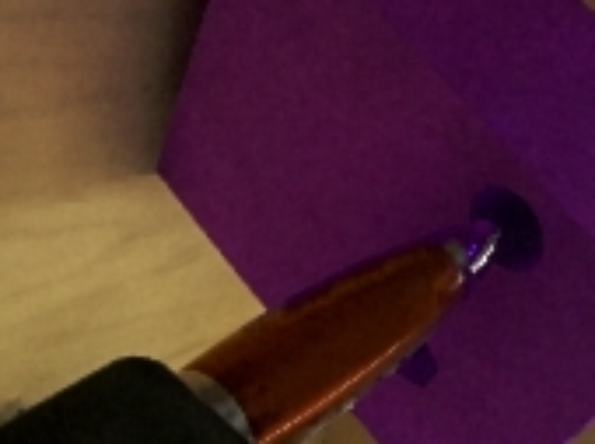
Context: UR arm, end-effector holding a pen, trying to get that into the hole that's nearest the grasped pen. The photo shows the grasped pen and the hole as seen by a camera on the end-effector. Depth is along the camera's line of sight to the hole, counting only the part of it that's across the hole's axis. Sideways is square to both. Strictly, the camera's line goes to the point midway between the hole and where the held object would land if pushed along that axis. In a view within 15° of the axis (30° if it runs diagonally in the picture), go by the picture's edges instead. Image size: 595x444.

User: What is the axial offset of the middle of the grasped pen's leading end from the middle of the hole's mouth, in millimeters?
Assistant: 2.1 mm

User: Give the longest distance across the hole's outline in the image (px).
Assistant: 93 px

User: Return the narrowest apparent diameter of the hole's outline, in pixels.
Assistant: 64 px

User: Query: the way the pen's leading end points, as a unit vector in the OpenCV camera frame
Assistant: [0.55, -0.28, 0.78]

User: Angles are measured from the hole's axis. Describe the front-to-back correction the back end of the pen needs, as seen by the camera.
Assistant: Leaning away from the camera

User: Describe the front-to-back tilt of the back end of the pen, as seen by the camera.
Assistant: Leaning toward the camera

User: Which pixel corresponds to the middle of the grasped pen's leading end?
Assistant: (492, 234)

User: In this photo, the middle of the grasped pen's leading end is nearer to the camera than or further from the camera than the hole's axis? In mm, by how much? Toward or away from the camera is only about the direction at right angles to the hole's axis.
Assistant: further, 0.6 mm

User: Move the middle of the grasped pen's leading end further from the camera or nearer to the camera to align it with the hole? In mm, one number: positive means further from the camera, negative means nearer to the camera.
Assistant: -0.6

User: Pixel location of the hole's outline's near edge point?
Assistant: (533, 211)

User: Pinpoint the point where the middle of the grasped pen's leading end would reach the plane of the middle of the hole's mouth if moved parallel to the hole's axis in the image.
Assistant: (501, 228)

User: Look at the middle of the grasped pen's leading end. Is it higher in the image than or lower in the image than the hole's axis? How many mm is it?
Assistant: higher, 0.4 mm

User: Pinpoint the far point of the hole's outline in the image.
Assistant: (479, 246)

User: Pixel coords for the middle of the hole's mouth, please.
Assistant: (505, 229)

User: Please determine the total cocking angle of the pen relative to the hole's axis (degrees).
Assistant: 10°
